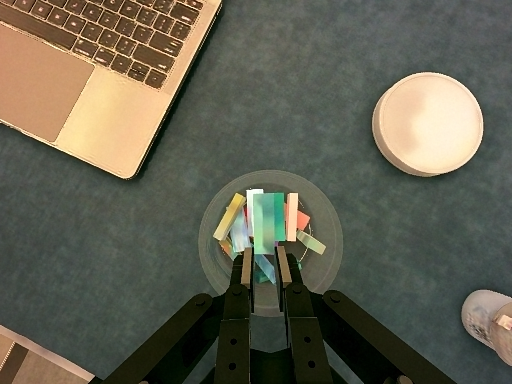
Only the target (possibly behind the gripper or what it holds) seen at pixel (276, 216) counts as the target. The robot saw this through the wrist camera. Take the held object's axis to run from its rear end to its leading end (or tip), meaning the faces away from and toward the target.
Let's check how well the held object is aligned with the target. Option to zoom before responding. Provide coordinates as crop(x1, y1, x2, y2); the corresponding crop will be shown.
crop(210, 150, 330, 270)
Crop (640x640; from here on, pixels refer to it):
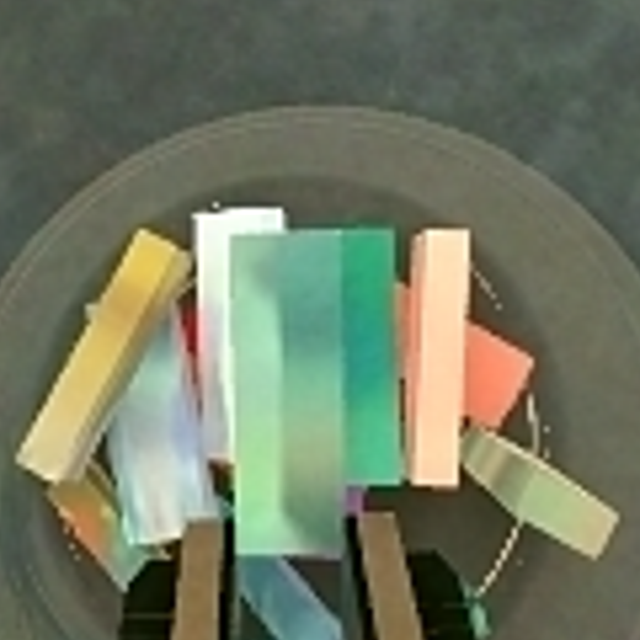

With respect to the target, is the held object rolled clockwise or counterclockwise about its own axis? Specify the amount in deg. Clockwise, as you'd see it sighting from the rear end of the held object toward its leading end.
Clockwise, 0.6°

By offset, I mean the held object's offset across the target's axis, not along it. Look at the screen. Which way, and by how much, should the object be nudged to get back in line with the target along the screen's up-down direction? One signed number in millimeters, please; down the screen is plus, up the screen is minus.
-3.5 mm

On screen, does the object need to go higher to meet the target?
Yes

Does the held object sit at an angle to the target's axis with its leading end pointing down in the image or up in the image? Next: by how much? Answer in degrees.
Can't tell exactly from this view: somewhere between 27.0° up and 1.0° down. A closer look or another angle would help.

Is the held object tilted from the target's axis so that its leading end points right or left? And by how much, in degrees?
Unclear from this view: somewhere between 22.0° left and 6.0° right. A closer look or another angle would help.

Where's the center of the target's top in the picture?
[354, 356]

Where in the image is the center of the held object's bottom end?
[285, 387]

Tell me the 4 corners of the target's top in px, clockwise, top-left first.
[305, 228], [394, 226], [404, 486], [313, 488]

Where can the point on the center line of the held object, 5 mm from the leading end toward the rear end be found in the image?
[288, 390]

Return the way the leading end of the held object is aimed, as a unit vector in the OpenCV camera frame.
[-0.03, 0.03, 1.00]

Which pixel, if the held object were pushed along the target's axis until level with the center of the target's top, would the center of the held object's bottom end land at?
[278, 377]
